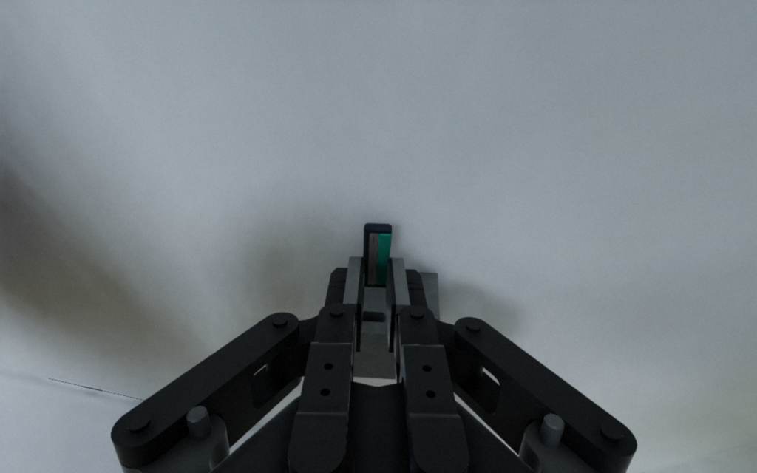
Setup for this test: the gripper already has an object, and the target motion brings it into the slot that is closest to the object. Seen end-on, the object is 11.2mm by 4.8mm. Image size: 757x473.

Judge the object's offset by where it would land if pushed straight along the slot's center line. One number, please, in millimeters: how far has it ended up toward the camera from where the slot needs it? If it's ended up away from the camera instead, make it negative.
-4.1 mm

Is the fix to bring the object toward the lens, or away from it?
Toward the lens, 4.1 mm.

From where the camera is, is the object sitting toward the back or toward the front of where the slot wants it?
back
